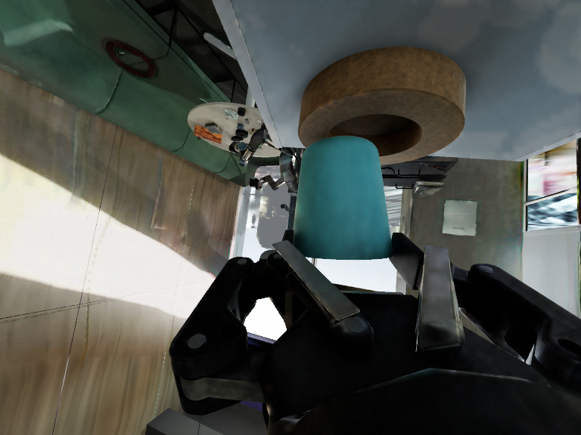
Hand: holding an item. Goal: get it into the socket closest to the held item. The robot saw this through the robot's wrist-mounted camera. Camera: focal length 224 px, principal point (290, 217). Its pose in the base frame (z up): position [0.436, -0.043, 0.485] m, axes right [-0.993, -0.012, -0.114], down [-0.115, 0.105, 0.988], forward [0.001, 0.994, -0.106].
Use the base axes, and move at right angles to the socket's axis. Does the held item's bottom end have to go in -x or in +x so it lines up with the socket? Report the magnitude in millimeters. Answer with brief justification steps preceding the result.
Move right ≈ 23.9 mm, along [-0.97, -0.25, 0.00]
Move away from the camera ≈ -3.2 mm, along [-0.25, 0.97, 0.00]
x: 23.9 × -0.97 + -3.2 × -0.25 = -22.4 mm
Answer: -x, 22.4 mm
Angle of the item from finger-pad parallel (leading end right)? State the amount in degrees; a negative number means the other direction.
-1
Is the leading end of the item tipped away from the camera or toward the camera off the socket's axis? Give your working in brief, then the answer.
If it were straight, the item would be seen about 65° from end-on
It's seen about 70° from end-on
Its rear end leans 70 - 65 = 5° away from the camera, so its leading end points toward the camera
Answer: toward
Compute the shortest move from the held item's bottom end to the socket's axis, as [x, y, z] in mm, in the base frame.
[-22.3, -9.0, 0.0]
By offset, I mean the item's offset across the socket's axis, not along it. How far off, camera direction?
3.2 mm too far from the camera.
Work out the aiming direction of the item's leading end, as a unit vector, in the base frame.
[0.11, -0.06, -0.99]
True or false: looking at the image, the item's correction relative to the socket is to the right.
True
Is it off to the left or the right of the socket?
left
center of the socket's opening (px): (371, 139)
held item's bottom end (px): (338, 146)
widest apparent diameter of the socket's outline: 96 px
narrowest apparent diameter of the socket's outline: 42 px
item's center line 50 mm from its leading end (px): (339, 209)
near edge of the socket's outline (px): (377, 114)
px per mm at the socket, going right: 1.4
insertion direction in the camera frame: [0.11, -0.99, 0.11]
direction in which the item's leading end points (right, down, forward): [0.00, -1.00, 0.05]
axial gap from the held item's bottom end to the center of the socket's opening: 4.0 mm
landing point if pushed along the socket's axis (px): (339, 141)
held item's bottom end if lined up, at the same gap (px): (370, 144)
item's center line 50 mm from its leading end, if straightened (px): (332, 208)
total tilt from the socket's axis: 7 degrees
